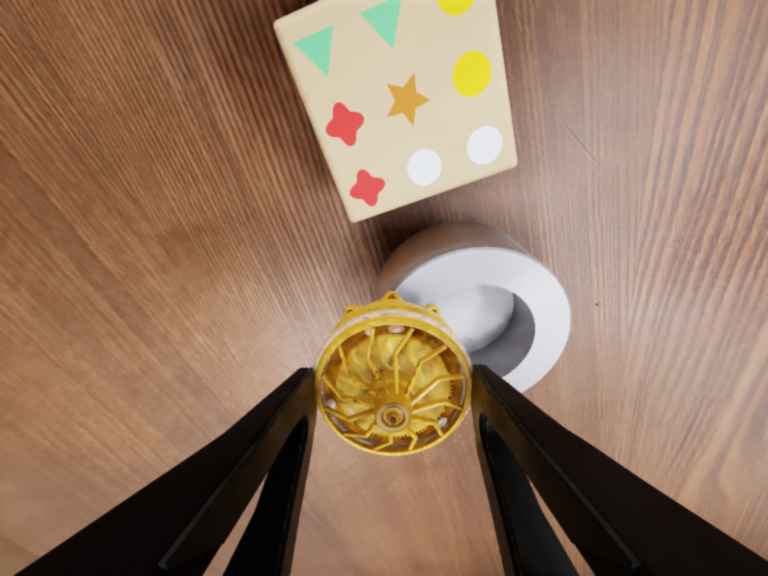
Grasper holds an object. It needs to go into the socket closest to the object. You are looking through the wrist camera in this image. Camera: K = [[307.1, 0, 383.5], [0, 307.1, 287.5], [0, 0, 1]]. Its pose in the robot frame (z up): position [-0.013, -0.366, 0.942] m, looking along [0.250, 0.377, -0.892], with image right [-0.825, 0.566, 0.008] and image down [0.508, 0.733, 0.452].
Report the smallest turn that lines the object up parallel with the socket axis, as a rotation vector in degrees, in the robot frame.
[-9, 5, 0]
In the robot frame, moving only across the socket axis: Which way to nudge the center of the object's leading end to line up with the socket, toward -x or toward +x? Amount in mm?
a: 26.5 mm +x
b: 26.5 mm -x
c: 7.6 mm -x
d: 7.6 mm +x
b
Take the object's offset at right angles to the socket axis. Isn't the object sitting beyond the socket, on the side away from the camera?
No
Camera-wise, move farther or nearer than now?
Farther
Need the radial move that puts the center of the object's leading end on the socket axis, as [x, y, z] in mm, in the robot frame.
[-26.5, 20.2, 0.0]
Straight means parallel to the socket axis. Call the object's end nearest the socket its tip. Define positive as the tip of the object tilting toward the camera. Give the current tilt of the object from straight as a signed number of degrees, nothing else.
-11
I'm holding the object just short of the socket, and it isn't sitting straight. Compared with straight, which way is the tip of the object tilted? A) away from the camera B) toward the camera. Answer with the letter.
A
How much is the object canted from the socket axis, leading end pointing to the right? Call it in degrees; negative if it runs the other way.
-1
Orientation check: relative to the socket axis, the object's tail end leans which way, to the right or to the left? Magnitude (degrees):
1° right
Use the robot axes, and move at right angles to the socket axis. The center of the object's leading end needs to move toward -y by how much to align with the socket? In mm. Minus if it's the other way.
-20.2
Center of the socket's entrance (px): (471,340)
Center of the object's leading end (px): (391,353)
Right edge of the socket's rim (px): (535,326)
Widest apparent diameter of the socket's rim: 129 px
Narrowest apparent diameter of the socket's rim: 100 px
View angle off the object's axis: 28°
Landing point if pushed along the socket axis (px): (390,337)
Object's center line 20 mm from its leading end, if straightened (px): (393,393)
